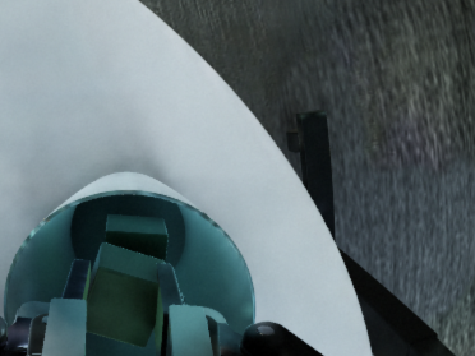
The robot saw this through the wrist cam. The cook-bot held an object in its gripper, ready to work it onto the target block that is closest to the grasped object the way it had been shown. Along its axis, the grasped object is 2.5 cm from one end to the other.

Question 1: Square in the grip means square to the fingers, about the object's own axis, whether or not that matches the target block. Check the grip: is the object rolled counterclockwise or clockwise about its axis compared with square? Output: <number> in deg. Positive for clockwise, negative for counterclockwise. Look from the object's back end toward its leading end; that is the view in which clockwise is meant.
14
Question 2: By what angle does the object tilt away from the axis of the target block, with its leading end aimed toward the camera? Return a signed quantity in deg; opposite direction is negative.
1
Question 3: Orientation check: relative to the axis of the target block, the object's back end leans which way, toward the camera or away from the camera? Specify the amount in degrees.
Away, 1°
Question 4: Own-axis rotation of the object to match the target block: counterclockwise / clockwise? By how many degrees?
Counterclockwise, 14°
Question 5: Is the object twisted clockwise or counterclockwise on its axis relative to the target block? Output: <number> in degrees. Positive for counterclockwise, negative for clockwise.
-14
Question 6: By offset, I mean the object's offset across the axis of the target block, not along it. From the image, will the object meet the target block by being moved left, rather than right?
No
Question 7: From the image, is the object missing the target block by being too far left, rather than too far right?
Yes
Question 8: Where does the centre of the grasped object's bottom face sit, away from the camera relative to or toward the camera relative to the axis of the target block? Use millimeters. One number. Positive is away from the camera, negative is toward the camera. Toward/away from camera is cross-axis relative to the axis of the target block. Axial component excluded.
2.5
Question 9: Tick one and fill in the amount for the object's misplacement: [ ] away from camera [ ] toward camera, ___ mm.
Away from camera, 2.5 mm
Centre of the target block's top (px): [134, 262]
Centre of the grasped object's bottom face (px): [123, 279]
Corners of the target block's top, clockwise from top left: [105, 230], [169, 235], [162, 293], [100, 288]
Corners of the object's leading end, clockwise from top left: [102, 240], [165, 259], [143, 315], [82, 297]
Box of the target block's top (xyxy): [100, 230, 169, 293]
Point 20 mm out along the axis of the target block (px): [135, 282]
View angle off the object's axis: 24°
